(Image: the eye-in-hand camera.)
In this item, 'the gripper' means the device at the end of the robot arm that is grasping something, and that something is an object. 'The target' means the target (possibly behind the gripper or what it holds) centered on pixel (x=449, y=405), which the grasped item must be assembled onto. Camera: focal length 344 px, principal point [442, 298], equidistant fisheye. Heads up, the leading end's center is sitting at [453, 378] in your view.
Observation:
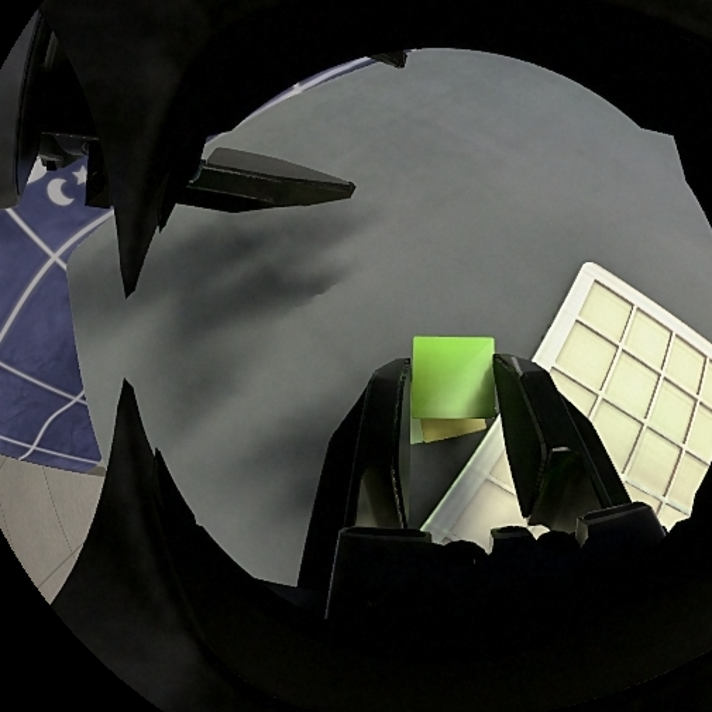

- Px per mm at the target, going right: 2.3
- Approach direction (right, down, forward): [-0.07, 0.47, 0.88]
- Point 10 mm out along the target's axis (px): [451, 401]
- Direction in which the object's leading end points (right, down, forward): [-0.04, 0.34, 0.94]
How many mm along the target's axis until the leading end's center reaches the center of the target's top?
Hard to tell when looking along the axis: roughly 25 to 41 mm. A side view would help.
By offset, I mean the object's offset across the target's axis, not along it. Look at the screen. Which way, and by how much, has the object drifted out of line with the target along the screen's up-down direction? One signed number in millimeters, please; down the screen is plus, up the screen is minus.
-2.3 mm
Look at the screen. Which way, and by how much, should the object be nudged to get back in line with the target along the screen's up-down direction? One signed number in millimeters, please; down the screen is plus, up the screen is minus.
+2.3 mm
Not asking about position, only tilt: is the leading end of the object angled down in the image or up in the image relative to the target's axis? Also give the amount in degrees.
Up, 8°
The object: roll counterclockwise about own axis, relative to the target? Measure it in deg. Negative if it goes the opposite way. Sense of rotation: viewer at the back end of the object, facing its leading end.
-13
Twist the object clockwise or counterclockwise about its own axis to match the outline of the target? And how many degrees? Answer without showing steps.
Counterclockwise, 13°
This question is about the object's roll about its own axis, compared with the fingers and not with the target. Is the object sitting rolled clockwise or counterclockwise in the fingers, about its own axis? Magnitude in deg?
Clockwise, 1°
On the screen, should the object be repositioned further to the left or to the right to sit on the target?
It should be repositioned further to the right.
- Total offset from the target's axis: 2.9 mm
